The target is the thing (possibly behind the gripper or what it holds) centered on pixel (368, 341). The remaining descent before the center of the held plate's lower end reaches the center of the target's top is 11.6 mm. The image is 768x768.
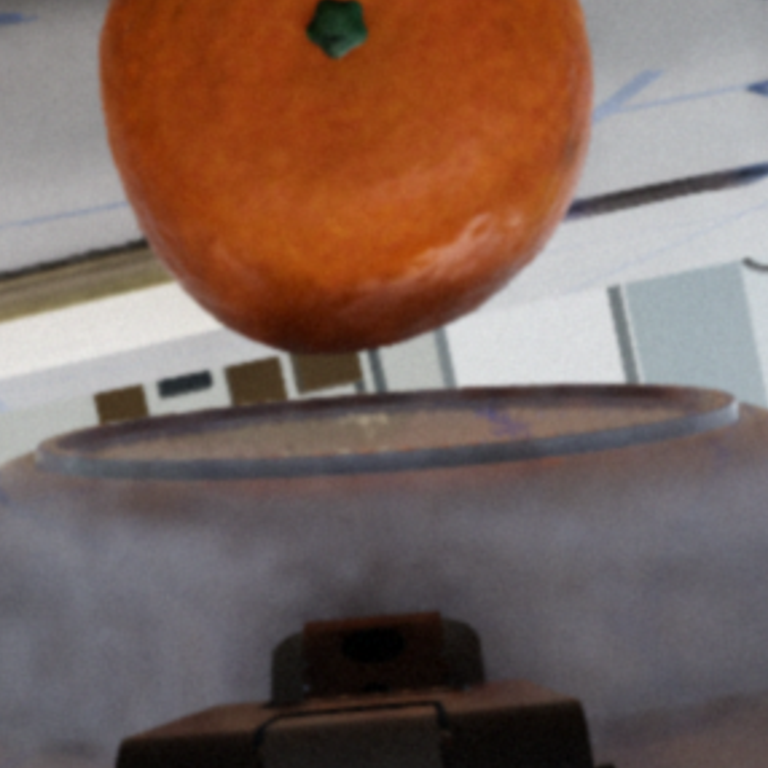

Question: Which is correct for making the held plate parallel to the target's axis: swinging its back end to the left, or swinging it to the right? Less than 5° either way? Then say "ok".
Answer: Right

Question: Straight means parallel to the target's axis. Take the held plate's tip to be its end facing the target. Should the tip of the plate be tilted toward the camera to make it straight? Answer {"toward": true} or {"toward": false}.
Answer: {"toward": false}

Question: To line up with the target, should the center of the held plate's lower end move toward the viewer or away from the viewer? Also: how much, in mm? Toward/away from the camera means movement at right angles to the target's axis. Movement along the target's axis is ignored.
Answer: Unclear from this view: probably between 8.0 mm toward and 23.0 mm away. I'd look again from closer, or from another side.
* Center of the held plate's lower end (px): [386, 415]
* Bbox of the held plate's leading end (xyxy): [35, 382, 736, 460]
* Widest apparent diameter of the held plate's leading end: 703 px
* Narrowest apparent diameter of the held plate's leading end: 61 px
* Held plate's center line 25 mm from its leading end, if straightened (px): [421, 578]
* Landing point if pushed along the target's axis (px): [369, 339]
